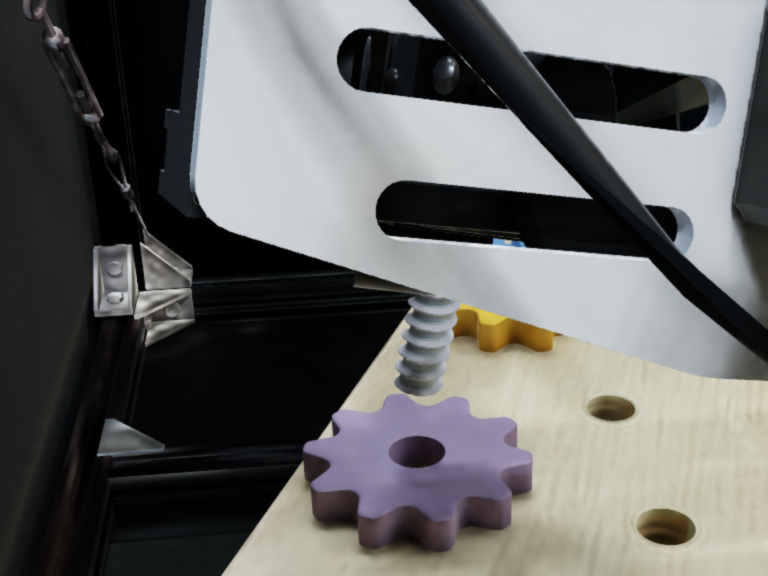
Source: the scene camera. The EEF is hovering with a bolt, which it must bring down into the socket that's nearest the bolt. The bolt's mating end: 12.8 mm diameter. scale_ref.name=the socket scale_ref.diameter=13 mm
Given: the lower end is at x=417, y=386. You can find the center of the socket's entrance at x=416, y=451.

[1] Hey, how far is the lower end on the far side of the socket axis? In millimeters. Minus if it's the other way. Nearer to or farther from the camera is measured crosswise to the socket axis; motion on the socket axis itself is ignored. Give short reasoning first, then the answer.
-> Lower end at x=417, y=386, socket at x=416, y=451
Gap along the axis ≈ 19.9 mm
Pushed straight in, it lands at x=419, y=460
Its miss has a component of 9.6 px closer to the camera
Scale that way ≈ 2.42 px/mm
Offset = 9.6 / 2.42 = 4.0 mm
Answer: -4.0
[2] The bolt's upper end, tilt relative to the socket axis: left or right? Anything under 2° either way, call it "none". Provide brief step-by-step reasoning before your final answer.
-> Lower end at x=417, y=386
20 mm back along its center line: x=434, y=307
If it were straight, that would be at x=415, y=307
The difference has a component of 19.0 px right
At about 4.58 px/mm, that's 19.0 / 4.58 = 4.1 mm
Its upper end leans asin(4.1 / 20) = 12° that way, so its lower end points left
Answer: Right
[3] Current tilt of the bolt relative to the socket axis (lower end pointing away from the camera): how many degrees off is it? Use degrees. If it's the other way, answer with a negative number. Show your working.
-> Lower end at x=417, y=386
20 mm back along its center line: x=434, y=307
If it were straight, that would be at x=415, y=307
The difference has a component of 1.6 px farther from the camera
At about 2.07 px/mm, that's 1.6 / 2.07 = 0.8 mm
Its upper end leans asin(0.8 / 20) = 2° that way, so its lower end points closer to the camera
Answer: -2
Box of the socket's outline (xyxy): [389, 435, 444, 467]
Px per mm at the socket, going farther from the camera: 2.4
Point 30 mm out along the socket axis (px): x=413, y=339
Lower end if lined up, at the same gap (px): x=414, y=378
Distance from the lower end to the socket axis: 4.0 mm
